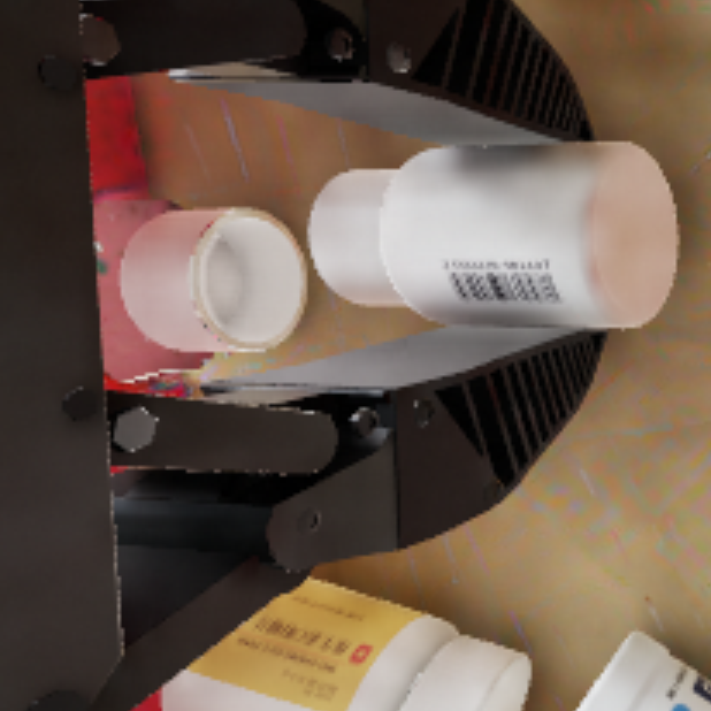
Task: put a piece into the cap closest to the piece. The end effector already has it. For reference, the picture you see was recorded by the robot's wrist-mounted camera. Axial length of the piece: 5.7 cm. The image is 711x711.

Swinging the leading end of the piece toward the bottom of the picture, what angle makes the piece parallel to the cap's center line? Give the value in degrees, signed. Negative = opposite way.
0
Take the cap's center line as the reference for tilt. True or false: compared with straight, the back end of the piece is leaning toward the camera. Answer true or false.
true
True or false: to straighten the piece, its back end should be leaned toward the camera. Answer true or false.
false
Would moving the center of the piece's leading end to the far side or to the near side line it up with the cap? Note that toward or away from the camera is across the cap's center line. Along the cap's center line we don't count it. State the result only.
far side
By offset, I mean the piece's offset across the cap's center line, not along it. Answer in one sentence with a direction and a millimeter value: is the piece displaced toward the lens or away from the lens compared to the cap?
It is displaced 12.3 mm toward the lens.
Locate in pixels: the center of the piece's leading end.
(368, 238)
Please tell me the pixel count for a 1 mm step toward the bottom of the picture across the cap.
4.7
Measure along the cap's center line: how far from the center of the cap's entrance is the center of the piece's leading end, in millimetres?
34.4 mm
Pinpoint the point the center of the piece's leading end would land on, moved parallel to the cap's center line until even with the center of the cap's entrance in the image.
(200, 240)
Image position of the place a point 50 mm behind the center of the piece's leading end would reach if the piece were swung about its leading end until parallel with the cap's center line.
(619, 234)
